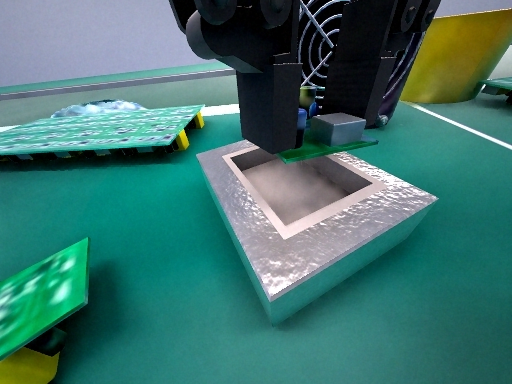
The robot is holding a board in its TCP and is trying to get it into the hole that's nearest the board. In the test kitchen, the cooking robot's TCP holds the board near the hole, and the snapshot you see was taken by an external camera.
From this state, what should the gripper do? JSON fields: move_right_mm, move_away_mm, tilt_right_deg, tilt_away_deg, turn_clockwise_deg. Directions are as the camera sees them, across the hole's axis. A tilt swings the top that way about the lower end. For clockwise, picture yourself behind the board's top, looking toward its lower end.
{"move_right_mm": -1.8, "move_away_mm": -6.4, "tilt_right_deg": -3, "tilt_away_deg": -5, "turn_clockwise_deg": -6}

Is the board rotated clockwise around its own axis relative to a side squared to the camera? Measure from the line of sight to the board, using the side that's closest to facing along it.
no

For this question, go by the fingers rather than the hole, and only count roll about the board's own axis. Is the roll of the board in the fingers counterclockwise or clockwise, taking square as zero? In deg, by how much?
10.1 deg clockwise

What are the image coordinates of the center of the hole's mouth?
(290,168)

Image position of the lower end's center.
(296,131)

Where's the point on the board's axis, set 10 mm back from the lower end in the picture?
(299,105)

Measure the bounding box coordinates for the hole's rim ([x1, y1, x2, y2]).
[229, 137, 373, 226]

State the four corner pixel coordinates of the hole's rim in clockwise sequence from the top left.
(229,157), (292,137), (373,183), (285,226)

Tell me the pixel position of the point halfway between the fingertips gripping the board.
(310,127)

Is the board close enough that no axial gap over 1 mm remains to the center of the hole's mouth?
no

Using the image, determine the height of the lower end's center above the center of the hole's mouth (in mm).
14

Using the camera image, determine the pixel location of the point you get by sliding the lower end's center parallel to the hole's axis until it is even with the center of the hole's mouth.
(294,161)

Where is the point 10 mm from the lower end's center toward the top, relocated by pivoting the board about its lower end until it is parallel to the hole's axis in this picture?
(297,106)

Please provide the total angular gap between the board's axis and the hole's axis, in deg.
5.5
